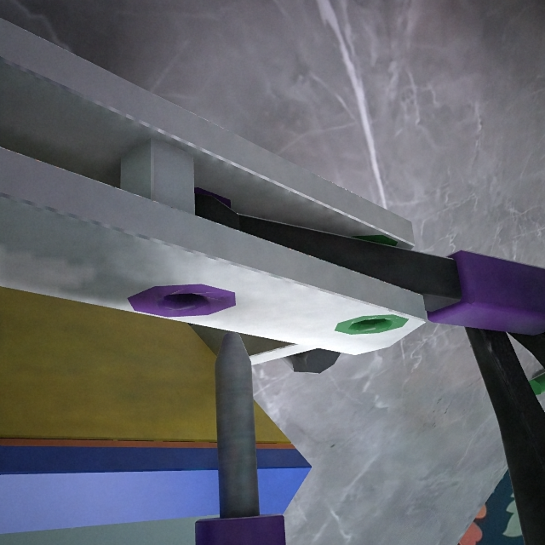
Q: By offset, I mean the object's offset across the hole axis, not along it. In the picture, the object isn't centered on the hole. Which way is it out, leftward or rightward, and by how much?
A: Rightward, 7.7 mm
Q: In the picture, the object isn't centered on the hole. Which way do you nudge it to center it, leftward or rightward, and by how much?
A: Leftward, 7.7 mm
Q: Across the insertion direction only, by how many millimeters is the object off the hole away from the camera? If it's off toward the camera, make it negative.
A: +1.8 mm
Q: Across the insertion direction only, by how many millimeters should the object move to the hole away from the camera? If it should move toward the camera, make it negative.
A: -1.8 mm
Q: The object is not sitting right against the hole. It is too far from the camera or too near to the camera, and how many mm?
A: Too far from the camera, by 1.8 mm.
